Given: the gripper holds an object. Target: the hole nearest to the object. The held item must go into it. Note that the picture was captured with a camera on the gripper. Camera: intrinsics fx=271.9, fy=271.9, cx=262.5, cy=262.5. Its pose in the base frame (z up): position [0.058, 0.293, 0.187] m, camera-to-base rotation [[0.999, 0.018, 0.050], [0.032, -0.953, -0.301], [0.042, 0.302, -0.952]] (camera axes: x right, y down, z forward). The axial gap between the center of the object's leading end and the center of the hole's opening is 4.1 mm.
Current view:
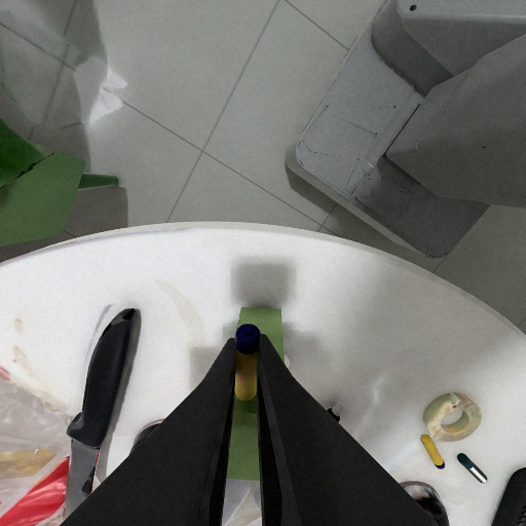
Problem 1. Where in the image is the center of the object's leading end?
(245,391)
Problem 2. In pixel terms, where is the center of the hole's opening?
(254,399)
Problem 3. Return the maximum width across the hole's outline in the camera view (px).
34
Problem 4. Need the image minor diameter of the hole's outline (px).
26
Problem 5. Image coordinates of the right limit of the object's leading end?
(256,391)
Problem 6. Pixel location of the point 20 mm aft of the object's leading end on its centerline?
(246,365)
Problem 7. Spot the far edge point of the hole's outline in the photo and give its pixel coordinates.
(254,387)
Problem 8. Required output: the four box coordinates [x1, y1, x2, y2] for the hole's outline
[237, 387, 271, 413]
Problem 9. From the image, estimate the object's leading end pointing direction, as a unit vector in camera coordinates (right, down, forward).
[-0.06, 0.81, 0.58]
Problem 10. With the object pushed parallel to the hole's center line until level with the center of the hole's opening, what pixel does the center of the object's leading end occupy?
(245,398)
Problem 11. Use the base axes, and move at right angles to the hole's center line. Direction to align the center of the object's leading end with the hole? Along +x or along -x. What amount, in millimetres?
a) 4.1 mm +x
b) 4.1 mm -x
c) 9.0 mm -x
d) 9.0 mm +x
a
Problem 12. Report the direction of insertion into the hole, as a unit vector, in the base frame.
[0.00, -1.00, 0.00]
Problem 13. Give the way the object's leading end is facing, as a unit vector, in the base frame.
[-0.02, -0.95, -0.31]
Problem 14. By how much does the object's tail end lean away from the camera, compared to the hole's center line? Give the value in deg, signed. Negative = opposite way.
-18
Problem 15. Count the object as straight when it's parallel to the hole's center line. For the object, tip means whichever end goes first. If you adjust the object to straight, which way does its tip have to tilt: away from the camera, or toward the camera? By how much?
Toward the camera, 18 degrees
